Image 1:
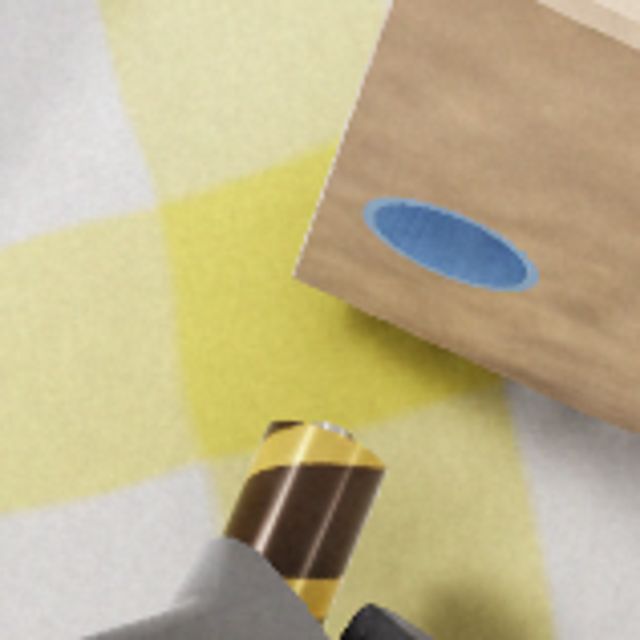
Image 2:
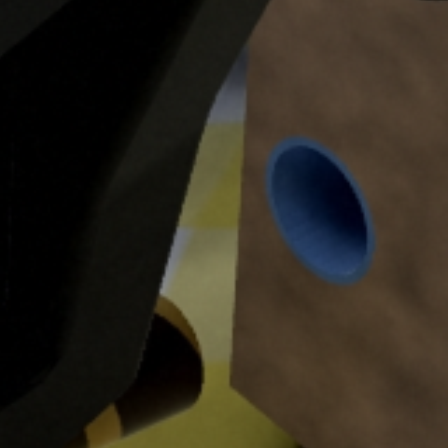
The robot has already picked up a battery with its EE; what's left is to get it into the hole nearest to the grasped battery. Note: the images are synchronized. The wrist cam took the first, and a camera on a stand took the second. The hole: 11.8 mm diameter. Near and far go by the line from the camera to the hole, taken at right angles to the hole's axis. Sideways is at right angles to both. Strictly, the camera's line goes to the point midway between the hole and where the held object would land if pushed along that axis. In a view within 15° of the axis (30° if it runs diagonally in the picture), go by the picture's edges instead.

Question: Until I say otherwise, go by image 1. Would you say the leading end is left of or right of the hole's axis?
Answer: left
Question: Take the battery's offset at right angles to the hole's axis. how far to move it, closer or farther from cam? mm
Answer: closer, 8.0 mm
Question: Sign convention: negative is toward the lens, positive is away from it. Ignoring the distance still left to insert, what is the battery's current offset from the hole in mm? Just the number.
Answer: 8.0
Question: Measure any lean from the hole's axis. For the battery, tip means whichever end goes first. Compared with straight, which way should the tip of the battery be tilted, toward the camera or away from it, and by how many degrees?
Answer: Toward the camera, 9°
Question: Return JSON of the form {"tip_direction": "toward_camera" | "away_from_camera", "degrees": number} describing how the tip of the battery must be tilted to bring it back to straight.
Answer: {"tip_direction": "toward_camera", "degrees": 9}
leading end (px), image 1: (333, 432)
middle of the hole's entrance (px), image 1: (448, 247)
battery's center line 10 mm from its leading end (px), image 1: (286, 544)
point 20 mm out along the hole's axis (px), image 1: (330, 501)
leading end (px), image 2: (175, 346)
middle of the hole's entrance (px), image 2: (318, 211)
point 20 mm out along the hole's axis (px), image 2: (131, 307)
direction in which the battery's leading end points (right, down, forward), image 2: [0.67, -0.19, 0.72]
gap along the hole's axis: 14.3 mm
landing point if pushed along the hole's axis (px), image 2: (302, 278)
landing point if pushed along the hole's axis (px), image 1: (409, 267)
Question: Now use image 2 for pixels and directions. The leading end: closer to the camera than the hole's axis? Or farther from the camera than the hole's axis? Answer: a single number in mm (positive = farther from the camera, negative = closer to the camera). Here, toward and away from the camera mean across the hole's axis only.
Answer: +7.0
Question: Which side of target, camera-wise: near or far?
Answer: Far.
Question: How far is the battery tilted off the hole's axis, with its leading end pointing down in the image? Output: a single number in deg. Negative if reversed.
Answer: +5
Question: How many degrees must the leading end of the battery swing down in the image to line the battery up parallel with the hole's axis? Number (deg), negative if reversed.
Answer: -5
